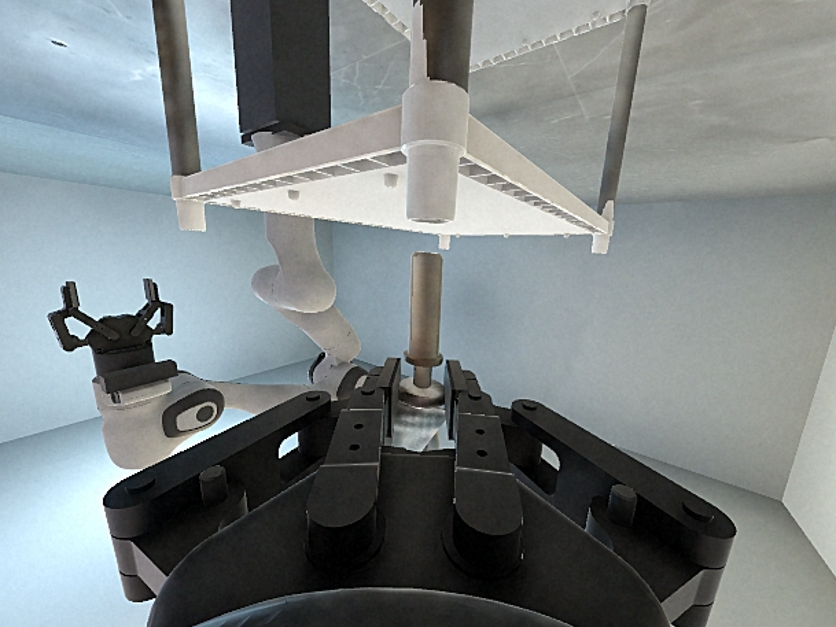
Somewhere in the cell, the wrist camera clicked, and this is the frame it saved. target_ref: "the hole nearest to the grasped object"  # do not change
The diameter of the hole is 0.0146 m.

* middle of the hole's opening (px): (430, 221)
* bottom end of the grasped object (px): (427, 251)
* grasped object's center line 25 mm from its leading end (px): (423, 308)
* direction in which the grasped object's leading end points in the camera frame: [0.07, -0.95, -0.31]
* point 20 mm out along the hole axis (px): (428, 269)
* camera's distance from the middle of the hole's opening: 13.5 cm
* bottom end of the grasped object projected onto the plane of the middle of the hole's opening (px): (428, 221)
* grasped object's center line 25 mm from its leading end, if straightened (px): (424, 309)

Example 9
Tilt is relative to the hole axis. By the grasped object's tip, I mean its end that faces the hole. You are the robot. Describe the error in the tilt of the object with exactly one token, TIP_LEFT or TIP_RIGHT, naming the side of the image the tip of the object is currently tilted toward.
TIP_RIGHT

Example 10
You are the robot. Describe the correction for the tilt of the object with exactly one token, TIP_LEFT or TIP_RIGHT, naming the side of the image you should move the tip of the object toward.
TIP_LEFT

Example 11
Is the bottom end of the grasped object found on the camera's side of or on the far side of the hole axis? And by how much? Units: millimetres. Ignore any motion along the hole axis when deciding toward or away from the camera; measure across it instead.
Hard to tell from this view: somewhere between 9 mm to the camera's side and 14 mm to the far side. A closer look or another angle would help.

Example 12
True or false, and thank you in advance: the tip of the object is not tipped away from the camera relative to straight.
True

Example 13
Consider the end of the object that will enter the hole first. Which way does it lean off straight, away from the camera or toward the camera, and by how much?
Toward the camera, 6°
